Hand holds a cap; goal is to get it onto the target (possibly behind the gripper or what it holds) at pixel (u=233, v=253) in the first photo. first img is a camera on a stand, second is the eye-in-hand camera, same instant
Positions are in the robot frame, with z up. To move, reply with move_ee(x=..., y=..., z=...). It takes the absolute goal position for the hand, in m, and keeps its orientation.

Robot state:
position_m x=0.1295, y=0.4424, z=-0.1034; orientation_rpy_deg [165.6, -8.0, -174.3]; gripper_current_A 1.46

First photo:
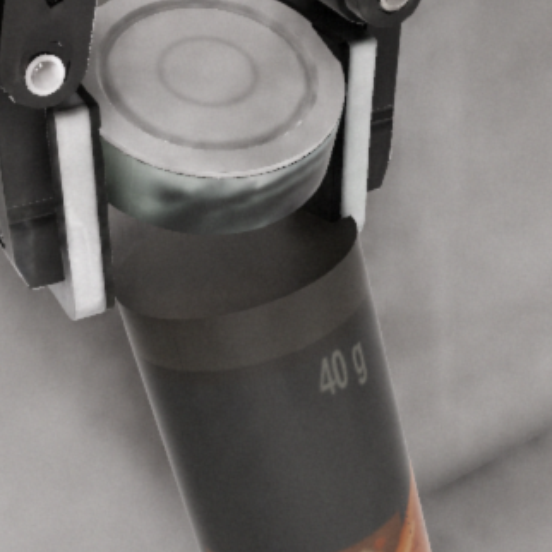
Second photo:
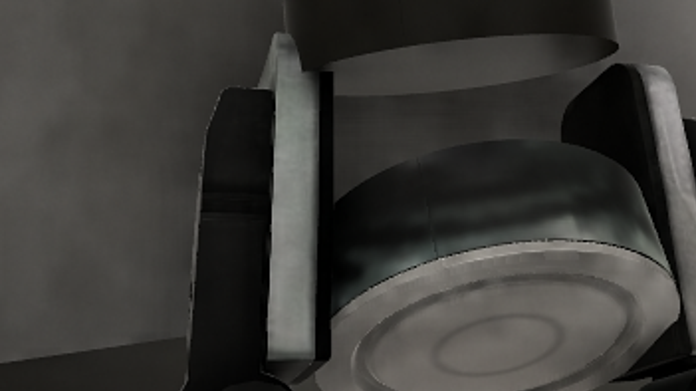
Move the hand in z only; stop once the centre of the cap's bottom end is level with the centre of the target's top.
move_ee(x=0.1295, y=0.4424, z=-0.1245)

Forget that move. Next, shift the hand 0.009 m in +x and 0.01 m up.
move_ee(x=0.1385, y=0.4424, z=-0.0934)
